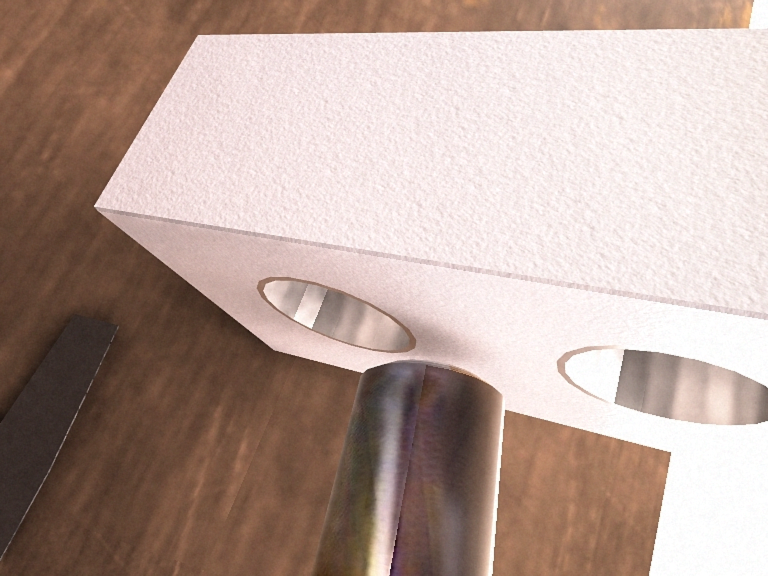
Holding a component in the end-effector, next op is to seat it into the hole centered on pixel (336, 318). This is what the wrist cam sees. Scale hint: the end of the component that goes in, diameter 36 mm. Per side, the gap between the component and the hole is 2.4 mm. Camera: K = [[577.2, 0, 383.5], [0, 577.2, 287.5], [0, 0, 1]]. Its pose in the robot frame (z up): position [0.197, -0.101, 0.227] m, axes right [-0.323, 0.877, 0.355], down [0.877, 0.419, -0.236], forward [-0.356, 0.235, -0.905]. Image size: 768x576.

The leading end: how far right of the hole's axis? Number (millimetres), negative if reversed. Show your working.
Leading end at (433, 380), hole at (336, 318)
Gap along the axis ≈ 9.4 mm
Pushed straight in, it lands at (444, 345)
Its miss has a component of 110.9 px right
Scale that way ≈ 3.88 px/mm
Offset = 110.9 / 3.88 = 28.6 mm
Answer: 28.6
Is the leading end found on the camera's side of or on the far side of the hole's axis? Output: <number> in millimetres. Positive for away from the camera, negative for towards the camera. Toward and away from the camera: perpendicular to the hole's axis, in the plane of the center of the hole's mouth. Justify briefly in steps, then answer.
Leading end at (433, 380), hole at (336, 318)
Gap along the axis ≈ 9.4 mm
Pushed straight in, it lands at (444, 345)
Its miss has a component of 10.8 px towards the camera
Scale that way ≈ 1.13 px/mm
Offset = 10.8 / 1.13 = 9.6 mm
Answer: -9.6
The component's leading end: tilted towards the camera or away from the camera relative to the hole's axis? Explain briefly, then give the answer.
If it were straight, the component would be seen about 76° from end-on
It's seen about 70° from end-on
Its rear end leans 76 - 70 = 6° towards the camera, so its leading end points away from the camera
Answer: Away
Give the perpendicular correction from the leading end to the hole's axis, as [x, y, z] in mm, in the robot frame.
[0.0, -24.7, -17.3]
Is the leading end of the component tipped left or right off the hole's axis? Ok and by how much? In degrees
Left, 7°
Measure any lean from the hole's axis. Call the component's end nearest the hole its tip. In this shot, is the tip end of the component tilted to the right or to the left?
It's tilted to the left.
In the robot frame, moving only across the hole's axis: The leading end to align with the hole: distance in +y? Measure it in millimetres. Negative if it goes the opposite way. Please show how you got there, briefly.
Move right ≈ -28.6 mm, along [0.00, 0.96, 0.28]
Move away from the camera ≈ 9.5 mm, along [0.00, 0.28, -0.96]
y: -28.6 × 0.96 + 9.5 × 0.28 = -24.8 mm
Answer: -24.8
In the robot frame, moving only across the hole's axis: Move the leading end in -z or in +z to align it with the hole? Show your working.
Move right ≈ -28.6 mm, along [0.00, 0.96, 0.28]
Move away from the camera ≈ 9.5 mm, along [0.00, 0.28, -0.96]
z: -28.6 × 0.28 + 9.5 × -0.96 = -17.1 mm
Answer: -z
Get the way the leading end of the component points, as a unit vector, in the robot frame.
[-0.99, -0.09, -0.15]
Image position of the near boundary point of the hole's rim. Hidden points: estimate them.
(337, 291)
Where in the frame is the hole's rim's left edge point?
(263, 292)
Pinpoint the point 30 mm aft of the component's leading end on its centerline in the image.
(412, 509)
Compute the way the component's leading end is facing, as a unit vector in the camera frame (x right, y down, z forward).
[0.19, -0.87, 0.46]
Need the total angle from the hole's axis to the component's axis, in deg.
10°
